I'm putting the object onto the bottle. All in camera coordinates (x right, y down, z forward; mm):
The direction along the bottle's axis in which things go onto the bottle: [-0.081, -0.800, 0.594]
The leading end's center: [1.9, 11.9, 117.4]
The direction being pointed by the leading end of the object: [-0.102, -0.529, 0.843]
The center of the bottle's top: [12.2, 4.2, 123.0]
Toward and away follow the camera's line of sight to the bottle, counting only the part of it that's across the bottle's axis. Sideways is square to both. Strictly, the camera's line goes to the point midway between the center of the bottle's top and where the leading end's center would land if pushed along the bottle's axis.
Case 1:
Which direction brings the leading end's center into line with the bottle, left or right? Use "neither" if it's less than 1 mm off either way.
Right
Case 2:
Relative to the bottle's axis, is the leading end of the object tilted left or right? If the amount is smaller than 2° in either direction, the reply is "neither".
Left
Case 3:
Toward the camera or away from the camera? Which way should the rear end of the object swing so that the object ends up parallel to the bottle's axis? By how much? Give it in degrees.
Away, 21°
